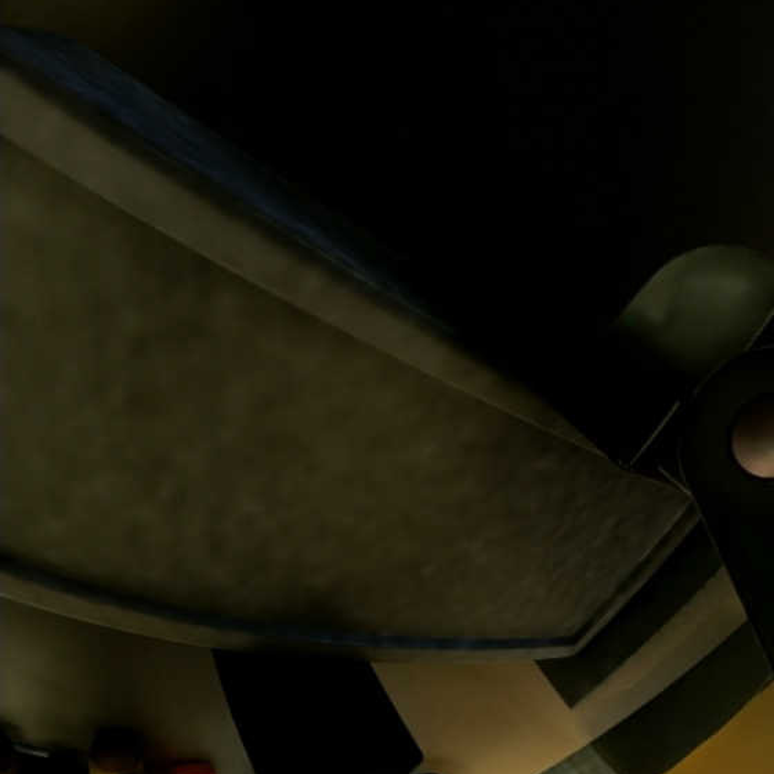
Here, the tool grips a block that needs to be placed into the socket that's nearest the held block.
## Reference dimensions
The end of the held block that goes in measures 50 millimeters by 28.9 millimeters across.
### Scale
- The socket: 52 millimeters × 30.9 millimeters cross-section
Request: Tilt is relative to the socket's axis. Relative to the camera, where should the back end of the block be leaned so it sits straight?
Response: Toward the camera
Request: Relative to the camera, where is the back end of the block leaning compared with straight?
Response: Away from the camera
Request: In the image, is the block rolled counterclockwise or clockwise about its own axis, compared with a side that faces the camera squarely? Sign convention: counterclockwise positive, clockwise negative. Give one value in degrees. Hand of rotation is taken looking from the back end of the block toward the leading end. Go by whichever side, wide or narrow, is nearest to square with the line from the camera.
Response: -31
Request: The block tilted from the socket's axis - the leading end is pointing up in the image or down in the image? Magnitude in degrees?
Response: 2° down
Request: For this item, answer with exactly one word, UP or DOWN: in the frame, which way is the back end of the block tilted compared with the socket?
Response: UP
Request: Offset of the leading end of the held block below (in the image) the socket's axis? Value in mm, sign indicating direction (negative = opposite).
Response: 0.1
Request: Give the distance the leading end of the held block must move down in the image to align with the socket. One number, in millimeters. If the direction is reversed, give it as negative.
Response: -0.1
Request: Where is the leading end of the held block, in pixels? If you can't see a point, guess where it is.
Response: (612, 534)
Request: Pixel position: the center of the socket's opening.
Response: (616, 534)
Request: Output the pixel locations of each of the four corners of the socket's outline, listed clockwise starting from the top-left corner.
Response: (647, 405), (745, 491), (581, 660), (508, 563)
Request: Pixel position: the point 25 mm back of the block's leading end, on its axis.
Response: (543, 518)
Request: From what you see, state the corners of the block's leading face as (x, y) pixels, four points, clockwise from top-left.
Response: (641, 412), (731, 489), (578, 655), (512, 565)
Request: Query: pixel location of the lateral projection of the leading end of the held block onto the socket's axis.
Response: (611, 533)
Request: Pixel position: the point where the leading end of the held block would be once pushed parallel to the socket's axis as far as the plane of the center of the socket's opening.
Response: (617, 535)
